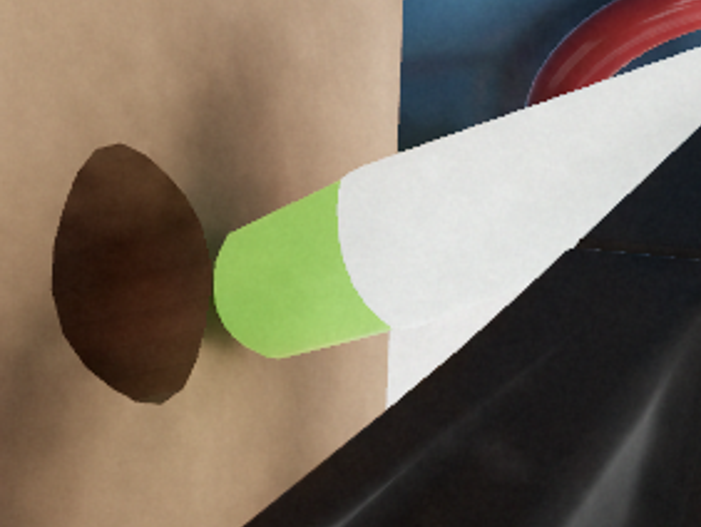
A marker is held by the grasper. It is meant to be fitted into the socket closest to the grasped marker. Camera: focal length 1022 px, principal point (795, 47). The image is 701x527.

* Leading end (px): (245, 298)
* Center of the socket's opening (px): (140, 272)
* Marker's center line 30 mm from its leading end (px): (637, 156)
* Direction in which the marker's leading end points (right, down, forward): [-0.94, 0.34, -0.07]
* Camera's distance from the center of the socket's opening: 8.0 cm
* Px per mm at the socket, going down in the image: 15.5
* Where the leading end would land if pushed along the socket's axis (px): (216, 304)
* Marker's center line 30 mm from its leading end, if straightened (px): (651, 207)
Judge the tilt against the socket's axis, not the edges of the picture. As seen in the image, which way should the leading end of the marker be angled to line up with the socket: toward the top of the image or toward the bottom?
top
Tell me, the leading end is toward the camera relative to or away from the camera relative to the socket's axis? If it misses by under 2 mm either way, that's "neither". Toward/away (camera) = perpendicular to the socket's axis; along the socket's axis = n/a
Away
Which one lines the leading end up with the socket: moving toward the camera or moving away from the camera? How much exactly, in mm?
Toward, 8.4 mm
